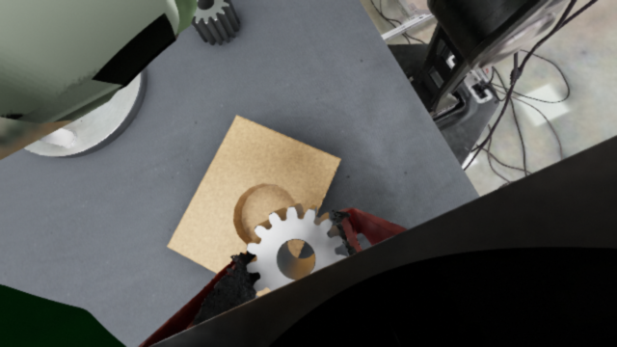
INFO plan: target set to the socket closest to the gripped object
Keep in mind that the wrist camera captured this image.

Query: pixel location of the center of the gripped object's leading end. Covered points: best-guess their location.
(302, 243)

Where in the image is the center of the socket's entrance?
(265, 215)

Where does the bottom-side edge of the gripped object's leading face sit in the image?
(302, 285)

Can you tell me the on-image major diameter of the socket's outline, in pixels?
67 px

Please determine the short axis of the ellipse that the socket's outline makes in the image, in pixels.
63 px

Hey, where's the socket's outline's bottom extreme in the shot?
(263, 250)

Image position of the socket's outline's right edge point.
(297, 215)

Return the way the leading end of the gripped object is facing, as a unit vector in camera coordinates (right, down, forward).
[0.07, 0.09, 0.99]

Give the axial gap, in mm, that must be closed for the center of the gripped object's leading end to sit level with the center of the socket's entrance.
Hard to tell from this far: roughly 23 to 39 mm. A closer look would help.

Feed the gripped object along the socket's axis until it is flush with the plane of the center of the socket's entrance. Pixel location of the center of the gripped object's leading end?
(306, 235)

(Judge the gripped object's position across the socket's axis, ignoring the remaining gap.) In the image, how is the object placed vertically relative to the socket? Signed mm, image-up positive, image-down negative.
-12.9 mm

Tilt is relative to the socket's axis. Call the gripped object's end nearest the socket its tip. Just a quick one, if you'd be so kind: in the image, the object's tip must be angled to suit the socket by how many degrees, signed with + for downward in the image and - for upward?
+4°

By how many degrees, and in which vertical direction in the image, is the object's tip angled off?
4° up

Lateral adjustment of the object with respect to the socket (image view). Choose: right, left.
Left

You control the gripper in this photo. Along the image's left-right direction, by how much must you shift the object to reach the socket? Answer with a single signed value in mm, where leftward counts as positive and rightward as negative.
+29.1 mm

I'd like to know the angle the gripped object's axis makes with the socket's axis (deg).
4°
